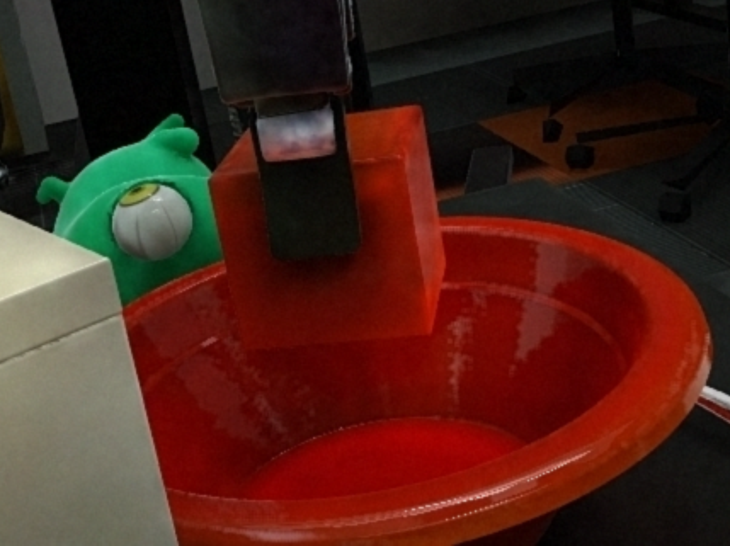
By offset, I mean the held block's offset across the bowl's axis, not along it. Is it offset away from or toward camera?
Away

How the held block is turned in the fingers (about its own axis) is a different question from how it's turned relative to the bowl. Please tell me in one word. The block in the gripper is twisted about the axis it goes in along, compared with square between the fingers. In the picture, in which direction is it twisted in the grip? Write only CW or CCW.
CW

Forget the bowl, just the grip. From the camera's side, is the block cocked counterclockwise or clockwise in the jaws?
clockwise

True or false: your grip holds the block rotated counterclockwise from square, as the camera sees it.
False
